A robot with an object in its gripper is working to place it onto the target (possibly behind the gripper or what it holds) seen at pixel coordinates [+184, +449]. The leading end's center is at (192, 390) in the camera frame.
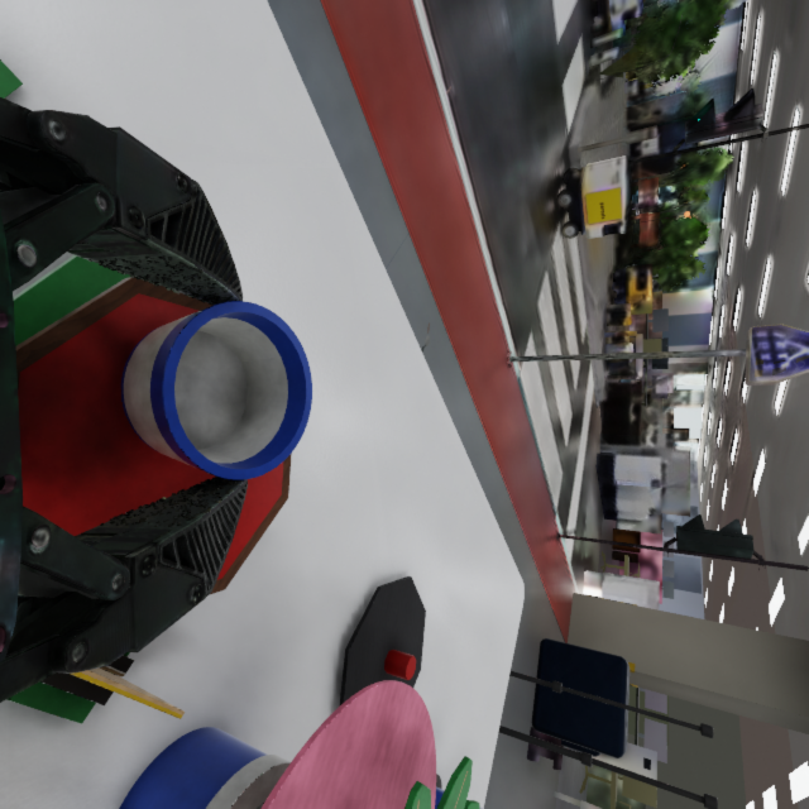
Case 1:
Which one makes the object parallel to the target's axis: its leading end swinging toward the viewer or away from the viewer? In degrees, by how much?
toward, 4.3°
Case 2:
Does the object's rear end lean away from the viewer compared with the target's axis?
no
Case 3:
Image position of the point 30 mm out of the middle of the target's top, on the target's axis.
(232, 454)
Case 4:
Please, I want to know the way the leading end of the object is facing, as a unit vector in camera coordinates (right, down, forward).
[-0.83, -0.02, 0.55]
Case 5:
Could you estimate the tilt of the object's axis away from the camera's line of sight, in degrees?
32.2°
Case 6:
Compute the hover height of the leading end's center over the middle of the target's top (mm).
4 mm
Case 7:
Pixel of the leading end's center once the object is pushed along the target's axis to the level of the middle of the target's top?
(186, 390)
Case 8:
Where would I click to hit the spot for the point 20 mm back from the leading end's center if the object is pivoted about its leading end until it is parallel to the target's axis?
(224, 390)
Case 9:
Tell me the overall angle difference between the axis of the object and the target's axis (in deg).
4.3°
